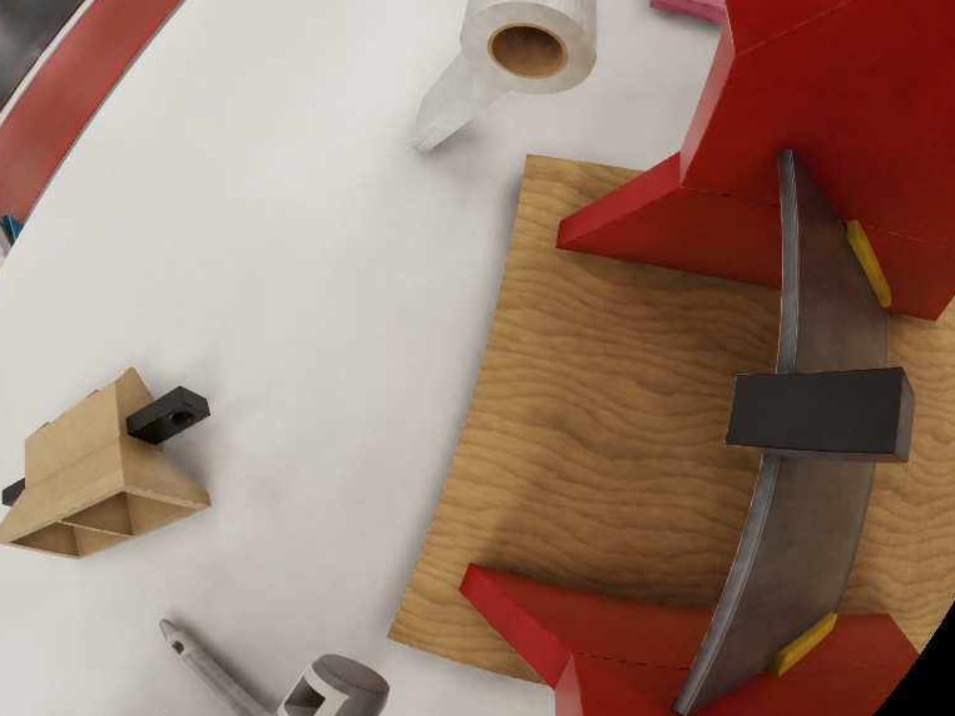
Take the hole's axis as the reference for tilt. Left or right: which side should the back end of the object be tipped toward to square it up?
Right
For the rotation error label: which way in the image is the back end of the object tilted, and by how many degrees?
Left, 8°
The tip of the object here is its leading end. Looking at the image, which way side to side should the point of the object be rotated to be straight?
Left
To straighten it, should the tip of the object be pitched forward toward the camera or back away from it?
The tip should be pitched forward toward the camera.
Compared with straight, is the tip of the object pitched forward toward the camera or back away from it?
The tip is pitched back away from the camera.
